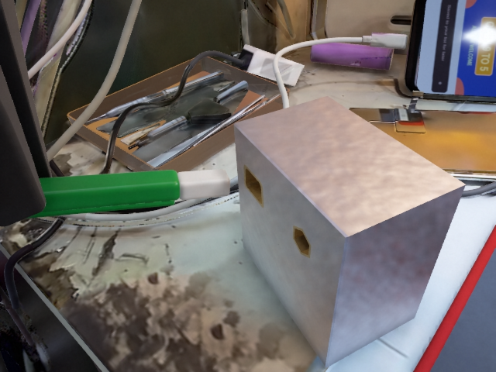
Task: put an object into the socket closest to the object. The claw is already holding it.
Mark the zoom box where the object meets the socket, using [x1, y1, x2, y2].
[90, 70, 280, 260]
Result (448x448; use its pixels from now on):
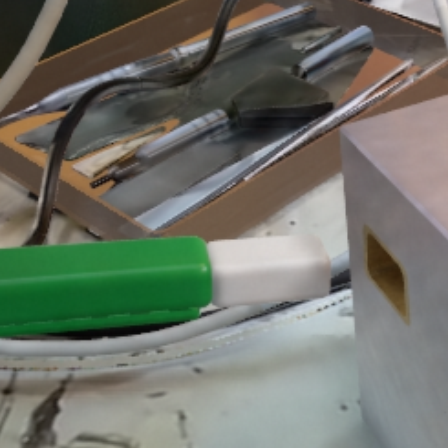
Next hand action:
Tilt the object's tail end 14 deg down in the image and 5 deg closer to the camera, pivoting on its leading end. Roll it 8 deg clockwise, as seen from its tail end. Shift the object 4.1 mm down in the image and 3.4 mm farther from the camera. Then guide it straight in.
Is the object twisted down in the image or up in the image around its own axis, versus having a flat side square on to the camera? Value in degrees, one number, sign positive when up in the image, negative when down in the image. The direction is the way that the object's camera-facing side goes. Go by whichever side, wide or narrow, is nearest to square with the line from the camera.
-28
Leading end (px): (325, 265)
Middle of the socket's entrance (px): (385, 272)
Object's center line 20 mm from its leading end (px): (189, 276)
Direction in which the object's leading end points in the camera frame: [0.97, -0.08, 0.25]
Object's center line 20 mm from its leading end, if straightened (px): (197, 309)
